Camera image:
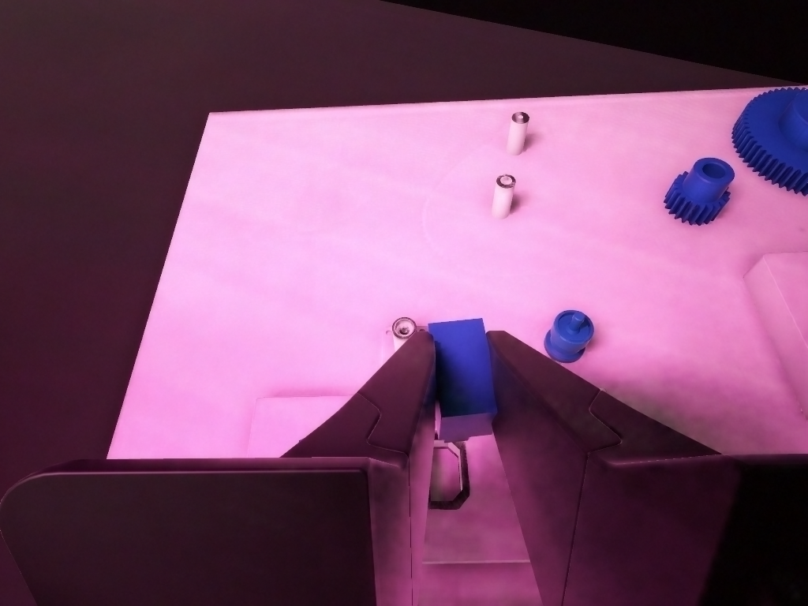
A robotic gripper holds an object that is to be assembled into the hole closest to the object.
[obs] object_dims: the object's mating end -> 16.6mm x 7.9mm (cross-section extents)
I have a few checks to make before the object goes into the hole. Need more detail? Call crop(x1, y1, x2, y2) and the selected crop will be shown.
crop(330, 340, 530, 540)
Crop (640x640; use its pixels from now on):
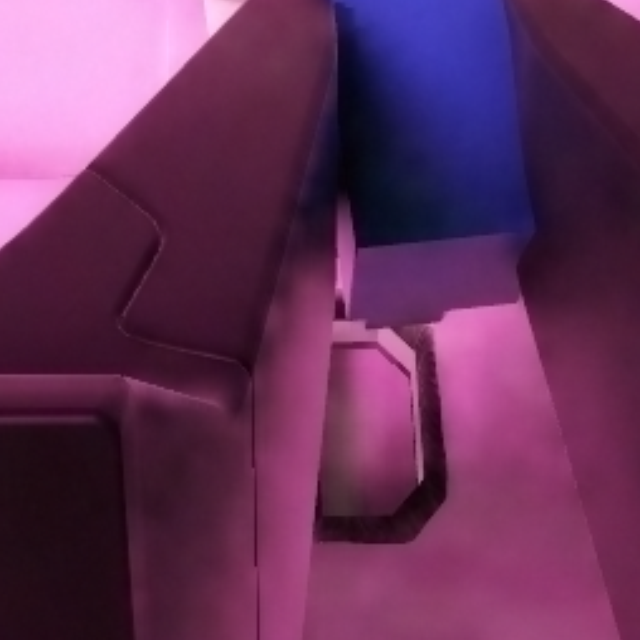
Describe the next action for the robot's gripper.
Twist the object 5° clockwise, as seen from its top. Move the object 1.8 mm left and 7.4 mm down in the image. Then guide it straight in.
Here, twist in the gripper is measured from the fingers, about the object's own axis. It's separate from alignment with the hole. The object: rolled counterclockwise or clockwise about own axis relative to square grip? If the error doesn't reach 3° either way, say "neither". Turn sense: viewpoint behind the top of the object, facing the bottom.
Counterclockwise
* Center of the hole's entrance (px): (368, 413)
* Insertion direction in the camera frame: [0.04, 0.52, 0.85]
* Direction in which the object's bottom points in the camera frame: [0.03, 0.52, 0.85]
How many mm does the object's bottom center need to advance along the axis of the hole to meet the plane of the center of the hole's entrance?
Can't tell exactly from nearly end-on: probably 30 to 47 mm. A look from the side would settle it.
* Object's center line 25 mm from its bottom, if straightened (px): (417, 91)
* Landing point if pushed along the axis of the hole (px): (383, 335)
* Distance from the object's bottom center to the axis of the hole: 7.6 mm
